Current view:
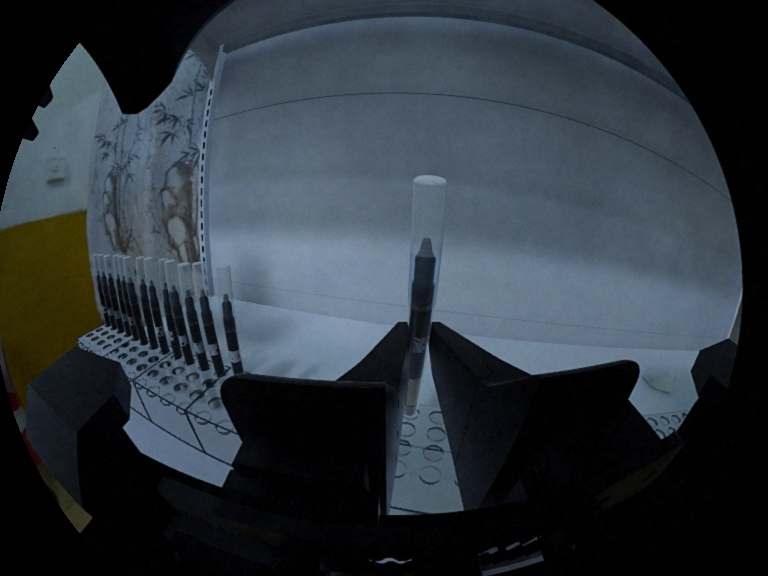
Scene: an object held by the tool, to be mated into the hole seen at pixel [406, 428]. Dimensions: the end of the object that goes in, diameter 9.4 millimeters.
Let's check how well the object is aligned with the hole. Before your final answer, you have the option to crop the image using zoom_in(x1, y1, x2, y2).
zoom_in(330, 350, 450, 470)
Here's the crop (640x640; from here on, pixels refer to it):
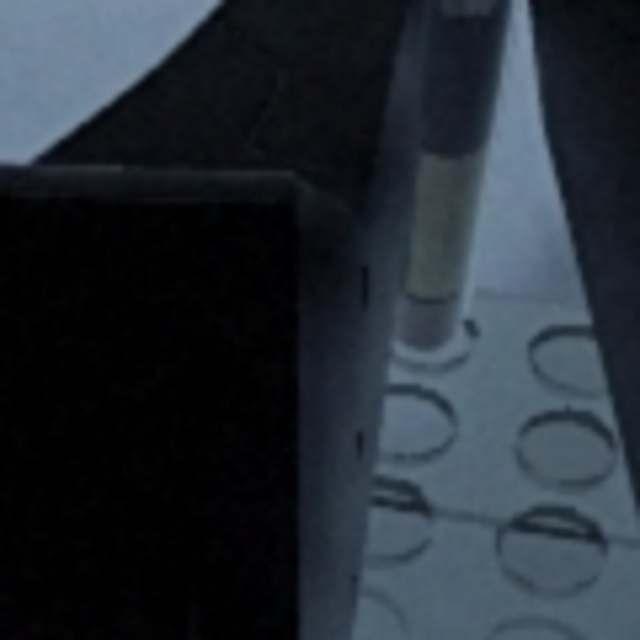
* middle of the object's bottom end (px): (424, 318)
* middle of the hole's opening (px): (405, 419)
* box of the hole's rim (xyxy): [355, 384, 456, 455]
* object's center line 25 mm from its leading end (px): (438, 208)
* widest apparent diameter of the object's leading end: 85 px
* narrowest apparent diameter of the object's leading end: 72 px
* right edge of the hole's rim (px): (456, 425)
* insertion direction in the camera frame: [-0.05, 0.95, 0.30]
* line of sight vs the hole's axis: 43°
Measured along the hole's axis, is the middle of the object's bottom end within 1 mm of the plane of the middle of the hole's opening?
no
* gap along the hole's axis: 11 mm
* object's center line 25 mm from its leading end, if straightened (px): (447, 146)
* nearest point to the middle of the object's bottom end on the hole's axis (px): (415, 353)
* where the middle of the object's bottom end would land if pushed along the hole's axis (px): (414, 384)
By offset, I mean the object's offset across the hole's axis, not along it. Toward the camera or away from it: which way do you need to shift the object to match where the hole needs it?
Toward
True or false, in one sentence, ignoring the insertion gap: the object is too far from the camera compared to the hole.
True, it is too far from the camera.
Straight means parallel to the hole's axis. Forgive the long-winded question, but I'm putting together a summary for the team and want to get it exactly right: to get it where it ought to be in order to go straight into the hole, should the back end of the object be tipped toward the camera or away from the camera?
Away
